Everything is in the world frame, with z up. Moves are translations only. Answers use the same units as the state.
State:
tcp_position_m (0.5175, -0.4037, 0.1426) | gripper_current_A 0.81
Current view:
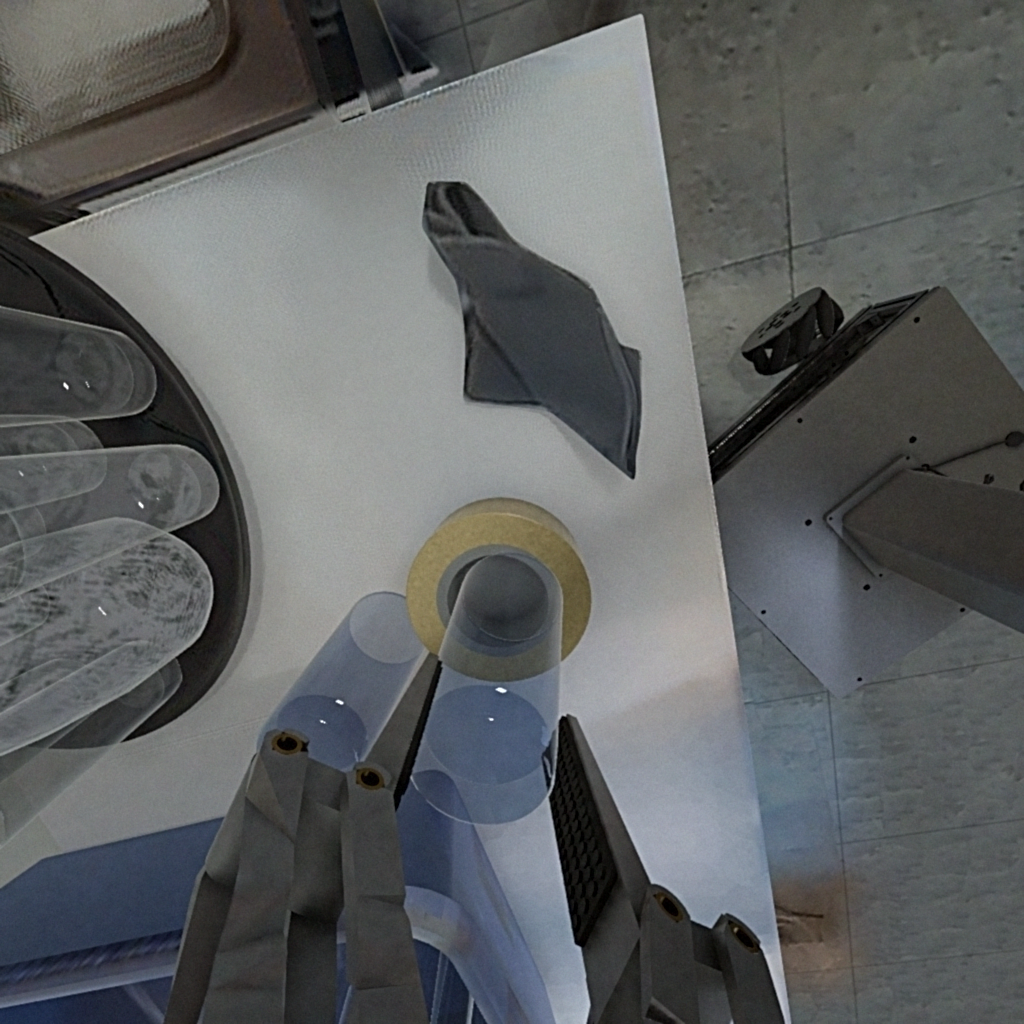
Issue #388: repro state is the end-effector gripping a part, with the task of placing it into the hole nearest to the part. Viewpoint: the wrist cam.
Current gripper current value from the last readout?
0.81 A
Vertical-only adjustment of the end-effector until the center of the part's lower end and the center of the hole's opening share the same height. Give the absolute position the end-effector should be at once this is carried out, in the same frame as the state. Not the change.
(0.5175, -0.4037, 0.1388)
